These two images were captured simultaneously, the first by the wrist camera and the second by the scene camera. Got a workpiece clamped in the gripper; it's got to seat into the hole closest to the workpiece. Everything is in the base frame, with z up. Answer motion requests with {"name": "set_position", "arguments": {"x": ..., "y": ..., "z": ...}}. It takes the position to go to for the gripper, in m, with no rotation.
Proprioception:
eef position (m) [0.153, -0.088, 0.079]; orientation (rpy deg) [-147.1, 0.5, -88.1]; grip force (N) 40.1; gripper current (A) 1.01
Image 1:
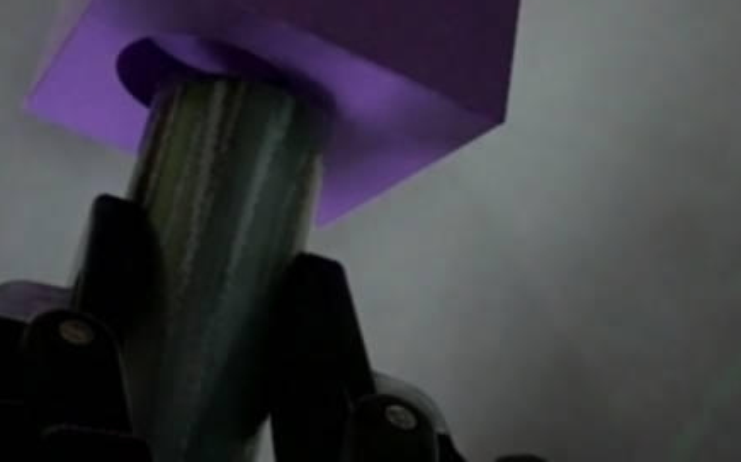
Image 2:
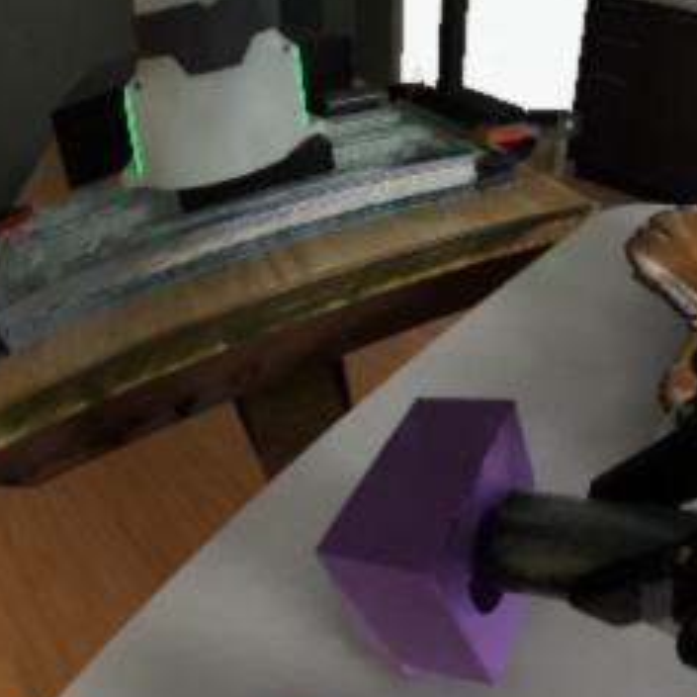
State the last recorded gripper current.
1.01 A
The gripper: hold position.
{"name": "set_position", "arguments": {"x": 0.153, "y": -0.088, "z": 0.079}}
